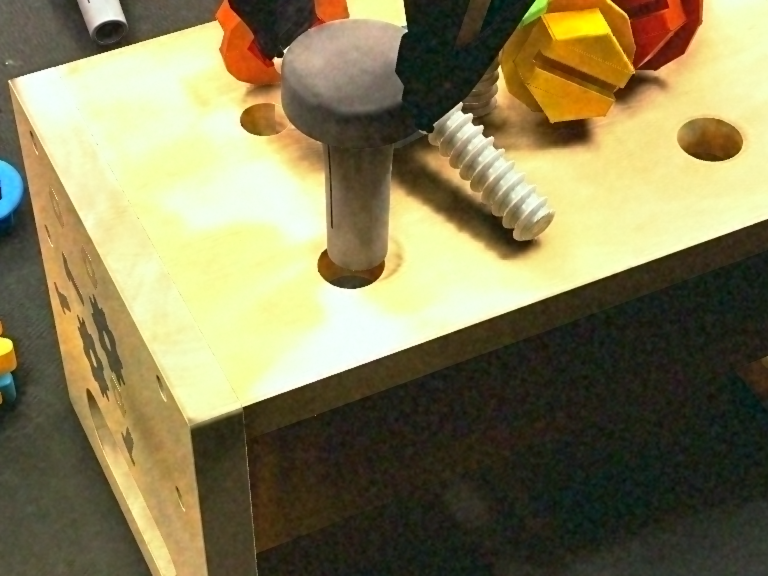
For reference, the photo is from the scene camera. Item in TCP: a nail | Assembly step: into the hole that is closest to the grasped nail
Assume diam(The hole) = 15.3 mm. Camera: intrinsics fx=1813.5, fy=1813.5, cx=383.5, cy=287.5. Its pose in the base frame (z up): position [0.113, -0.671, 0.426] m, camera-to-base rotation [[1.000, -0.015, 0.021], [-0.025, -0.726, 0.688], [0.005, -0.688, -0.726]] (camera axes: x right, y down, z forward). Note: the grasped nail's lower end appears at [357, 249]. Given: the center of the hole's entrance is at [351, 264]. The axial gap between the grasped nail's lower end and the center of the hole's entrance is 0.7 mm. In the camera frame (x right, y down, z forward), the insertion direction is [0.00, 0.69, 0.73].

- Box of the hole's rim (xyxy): [317, 240, 384, 288]
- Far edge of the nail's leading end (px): [357, 228]
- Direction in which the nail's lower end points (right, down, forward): [-0.01, 0.70, 0.72]
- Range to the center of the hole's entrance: 41.6 cm
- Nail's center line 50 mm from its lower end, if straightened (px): [356, 82]
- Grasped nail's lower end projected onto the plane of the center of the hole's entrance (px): [357, 252]
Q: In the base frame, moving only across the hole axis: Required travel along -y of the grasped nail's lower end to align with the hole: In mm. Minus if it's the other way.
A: 4.0
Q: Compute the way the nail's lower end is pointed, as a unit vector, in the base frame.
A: [-0.01, -0.01, -1.00]
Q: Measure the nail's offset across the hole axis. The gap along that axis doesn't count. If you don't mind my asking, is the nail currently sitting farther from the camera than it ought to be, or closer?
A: farther
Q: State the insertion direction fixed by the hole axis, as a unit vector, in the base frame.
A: [0.00, 0.00, -1.00]
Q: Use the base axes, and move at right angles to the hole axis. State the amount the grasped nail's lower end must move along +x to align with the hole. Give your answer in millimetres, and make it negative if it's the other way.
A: -1.5
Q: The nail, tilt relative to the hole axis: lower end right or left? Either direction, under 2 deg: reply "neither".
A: neither
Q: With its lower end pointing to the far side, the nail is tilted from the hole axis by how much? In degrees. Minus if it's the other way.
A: -1
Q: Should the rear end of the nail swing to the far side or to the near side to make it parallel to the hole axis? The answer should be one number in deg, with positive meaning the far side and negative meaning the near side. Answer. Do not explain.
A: -1
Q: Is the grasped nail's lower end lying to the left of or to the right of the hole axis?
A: Right
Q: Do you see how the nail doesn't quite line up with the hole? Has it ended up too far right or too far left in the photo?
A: It's ended up too far right.
